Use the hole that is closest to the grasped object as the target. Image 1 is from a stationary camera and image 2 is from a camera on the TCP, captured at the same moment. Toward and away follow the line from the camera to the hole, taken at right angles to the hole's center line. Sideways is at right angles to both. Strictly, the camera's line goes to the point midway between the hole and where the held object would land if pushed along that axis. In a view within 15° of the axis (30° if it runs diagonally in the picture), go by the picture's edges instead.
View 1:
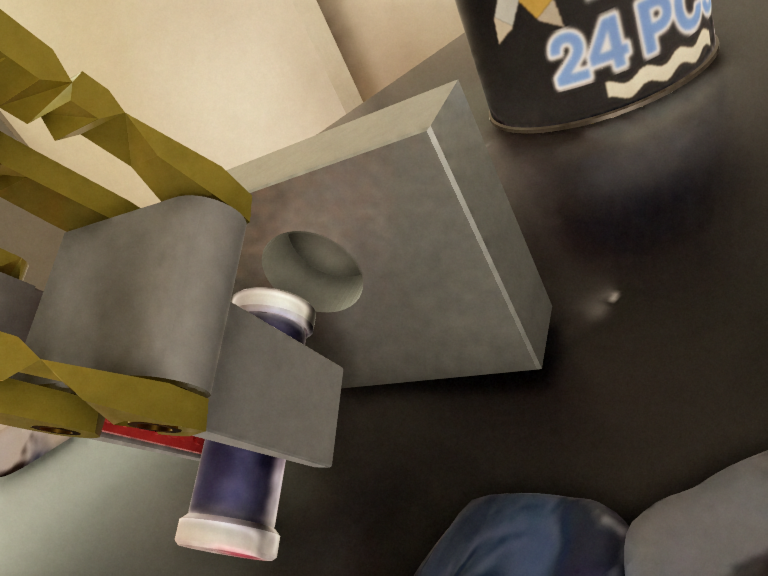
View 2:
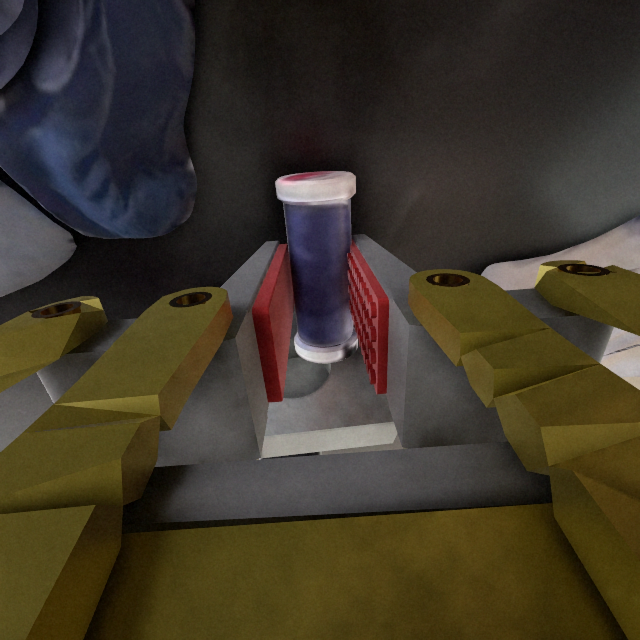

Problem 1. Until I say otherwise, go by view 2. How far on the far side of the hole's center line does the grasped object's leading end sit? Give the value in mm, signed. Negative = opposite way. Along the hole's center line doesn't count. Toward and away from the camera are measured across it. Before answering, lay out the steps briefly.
View 2: leading end at (326, 346), hole at (293, 366)
View 1: leading end at (273, 306), hole at (311, 273)
Let g be the gap along the axis, d the offset away from view 2's camera, and s the offset to the right in view 2
s ≈ 13.0 mm
In view 2 it looks 4.2 mm out along the axis: 0.49 g + 0.86 d - 0.1 s = 4.2
In view 1 it looks 12.1 mm out along the axis: 0.73 g + 0.35 d + 0.58 s = 12.1
Solving: g = 4.4 mm, d = 3.9 mm
=> 3.9
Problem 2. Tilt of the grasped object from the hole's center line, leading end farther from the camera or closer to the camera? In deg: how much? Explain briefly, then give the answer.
If it were straight, the grasped object would be seen about 32° from end-on
It's seen about 53° from end-on
Its back end leans 53 - 32 = 21° farther from the camera, so its leading end points closer to the camera
=> Closer, 21°
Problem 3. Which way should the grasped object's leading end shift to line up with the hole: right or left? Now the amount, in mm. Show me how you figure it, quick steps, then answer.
Leading end at (326, 346), hole at (293, 366)
Gap along the axis ≈ 4.4 mm
Pushed straight in, it lands at (326, 353)
Its miss has a component of 34.5 px right
Scale that way ≈ 2.66 px/mm
Offset = 34.5 / 2.66 = 13.0 mm
=> Left, 13.0 mm
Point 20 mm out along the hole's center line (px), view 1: (274, 329)
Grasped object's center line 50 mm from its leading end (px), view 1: (217, 511)
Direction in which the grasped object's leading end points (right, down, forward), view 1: [0.15, -0.86, 0.49]
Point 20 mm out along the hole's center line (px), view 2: (287, 336)
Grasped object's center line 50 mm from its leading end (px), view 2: (317, 205)
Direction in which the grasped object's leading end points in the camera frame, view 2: [0.06, 0.85, 0.53]
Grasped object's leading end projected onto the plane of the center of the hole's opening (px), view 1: (281, 295)
